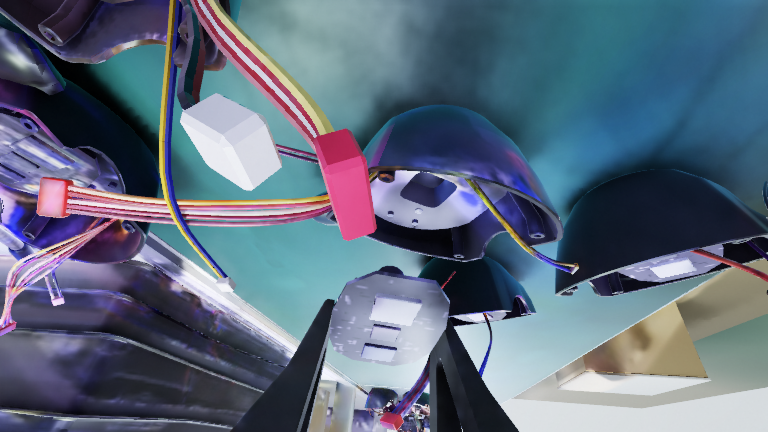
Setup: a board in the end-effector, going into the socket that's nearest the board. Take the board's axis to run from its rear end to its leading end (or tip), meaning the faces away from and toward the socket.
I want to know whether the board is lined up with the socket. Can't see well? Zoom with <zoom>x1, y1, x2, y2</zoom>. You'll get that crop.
<zoom>250, 90, 540, 380</zoom>
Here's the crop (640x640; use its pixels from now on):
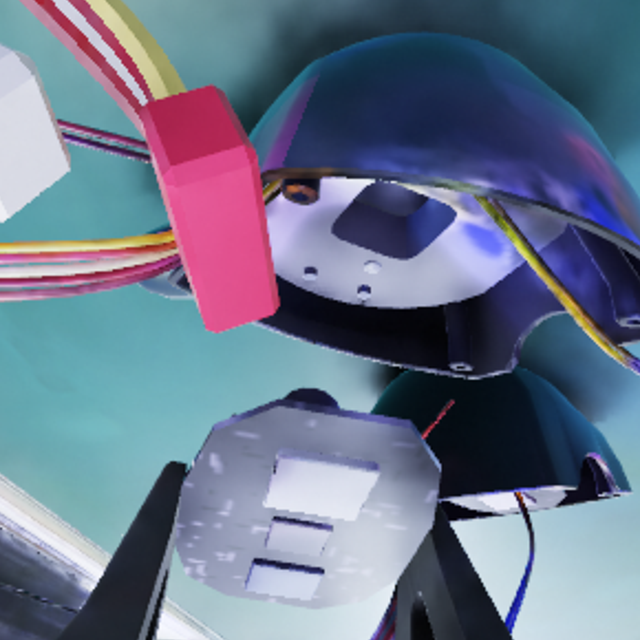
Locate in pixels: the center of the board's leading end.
[309, 403]
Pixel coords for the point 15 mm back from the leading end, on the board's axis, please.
[304, 472]
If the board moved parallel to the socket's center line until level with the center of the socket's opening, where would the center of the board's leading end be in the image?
[321, 252]
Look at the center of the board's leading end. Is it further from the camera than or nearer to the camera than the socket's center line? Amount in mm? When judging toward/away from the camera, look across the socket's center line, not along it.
Further, 11.3 mm
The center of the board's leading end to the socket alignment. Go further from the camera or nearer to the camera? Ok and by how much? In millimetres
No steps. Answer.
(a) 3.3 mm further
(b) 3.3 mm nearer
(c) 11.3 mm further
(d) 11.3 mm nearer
d
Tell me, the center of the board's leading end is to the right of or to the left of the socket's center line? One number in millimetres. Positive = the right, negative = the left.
-14.8
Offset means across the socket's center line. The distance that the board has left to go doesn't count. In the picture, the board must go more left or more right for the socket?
More right
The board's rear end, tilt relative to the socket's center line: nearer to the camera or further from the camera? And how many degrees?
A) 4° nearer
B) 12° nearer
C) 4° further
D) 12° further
B
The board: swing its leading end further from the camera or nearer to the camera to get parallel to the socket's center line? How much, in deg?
Nearer, 12°
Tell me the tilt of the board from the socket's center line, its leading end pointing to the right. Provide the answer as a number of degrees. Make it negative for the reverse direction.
-1
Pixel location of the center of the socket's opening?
[392, 222]
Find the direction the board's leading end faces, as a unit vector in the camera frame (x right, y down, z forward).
[0.07, -0.69, 0.72]
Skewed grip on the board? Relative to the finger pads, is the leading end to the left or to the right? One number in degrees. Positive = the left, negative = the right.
0
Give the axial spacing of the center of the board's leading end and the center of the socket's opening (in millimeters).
36.0 mm
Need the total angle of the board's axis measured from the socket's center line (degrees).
12°
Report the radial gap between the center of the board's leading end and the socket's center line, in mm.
18.6 mm
